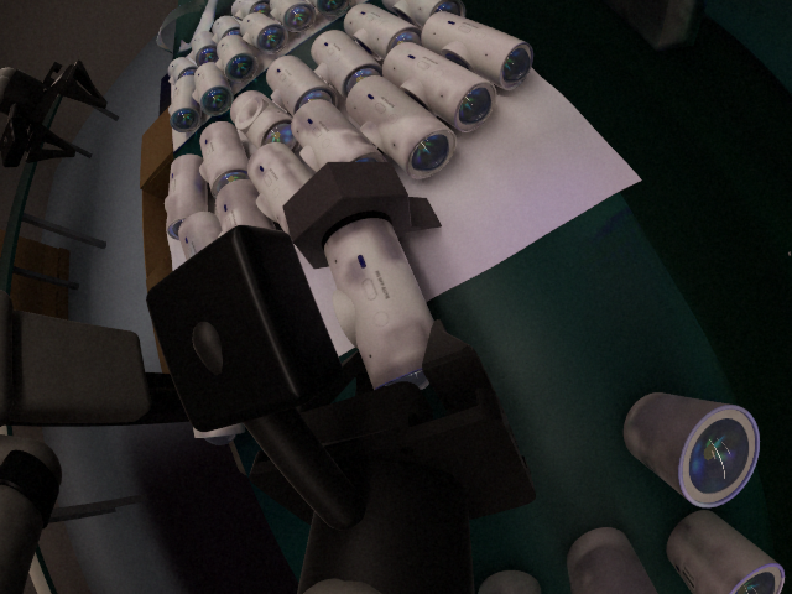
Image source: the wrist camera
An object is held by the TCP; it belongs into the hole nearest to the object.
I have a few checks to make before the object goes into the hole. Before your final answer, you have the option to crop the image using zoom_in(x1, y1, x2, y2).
zoom_in(250, 170, 490, 410)
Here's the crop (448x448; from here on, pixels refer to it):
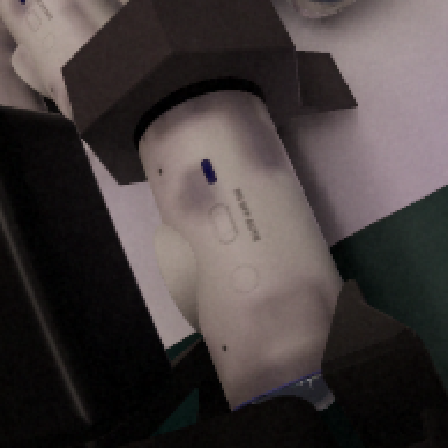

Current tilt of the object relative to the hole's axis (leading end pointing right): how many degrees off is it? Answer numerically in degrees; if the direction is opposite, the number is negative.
1

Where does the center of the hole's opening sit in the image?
(199, 121)

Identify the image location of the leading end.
(202, 129)

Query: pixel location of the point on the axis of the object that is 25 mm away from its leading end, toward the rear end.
(225, 189)

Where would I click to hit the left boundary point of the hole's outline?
(135, 148)

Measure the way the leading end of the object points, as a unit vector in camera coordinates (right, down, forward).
[-0.36, -0.88, 0.30]

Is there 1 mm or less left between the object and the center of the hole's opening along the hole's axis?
Yes

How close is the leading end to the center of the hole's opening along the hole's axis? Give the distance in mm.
0.8 mm

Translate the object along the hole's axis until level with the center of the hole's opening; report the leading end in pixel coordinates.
(201, 127)

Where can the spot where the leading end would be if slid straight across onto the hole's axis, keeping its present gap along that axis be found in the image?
(200, 123)
